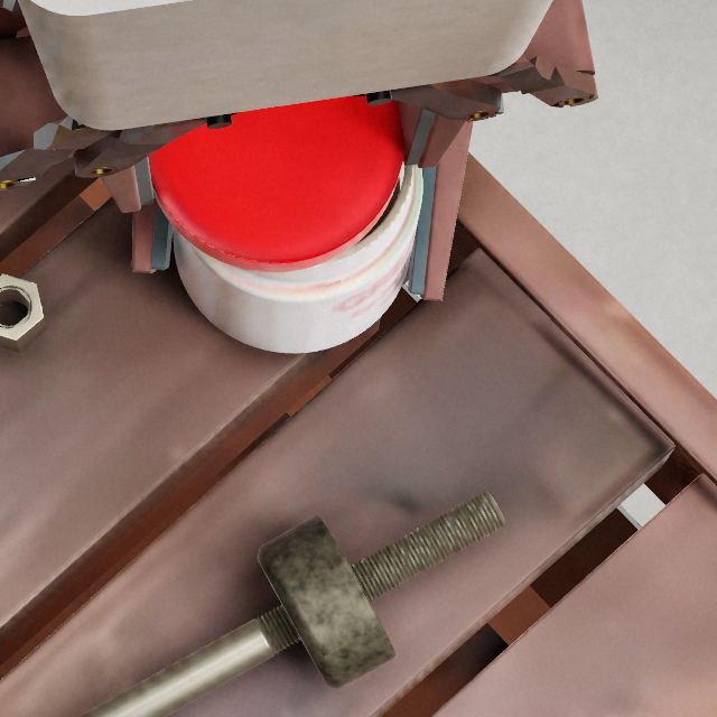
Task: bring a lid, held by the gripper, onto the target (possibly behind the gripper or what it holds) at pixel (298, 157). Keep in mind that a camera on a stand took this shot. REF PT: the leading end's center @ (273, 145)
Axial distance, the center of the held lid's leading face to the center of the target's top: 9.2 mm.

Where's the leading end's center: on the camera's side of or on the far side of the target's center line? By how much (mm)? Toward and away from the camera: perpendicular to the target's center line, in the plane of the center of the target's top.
1.3 mm to the camera's side
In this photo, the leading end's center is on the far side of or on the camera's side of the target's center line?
camera's side
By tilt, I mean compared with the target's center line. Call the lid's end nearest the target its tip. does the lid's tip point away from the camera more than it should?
yes
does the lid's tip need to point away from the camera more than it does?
no
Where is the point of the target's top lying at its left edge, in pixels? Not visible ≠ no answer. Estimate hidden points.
(182, 149)
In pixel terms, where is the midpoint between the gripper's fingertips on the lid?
(272, 145)
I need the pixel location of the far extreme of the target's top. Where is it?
(306, 50)
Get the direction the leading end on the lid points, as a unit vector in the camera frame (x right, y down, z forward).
[-0.05, 0.14, 0.99]
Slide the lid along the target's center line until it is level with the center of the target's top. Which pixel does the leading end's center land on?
(272, 161)
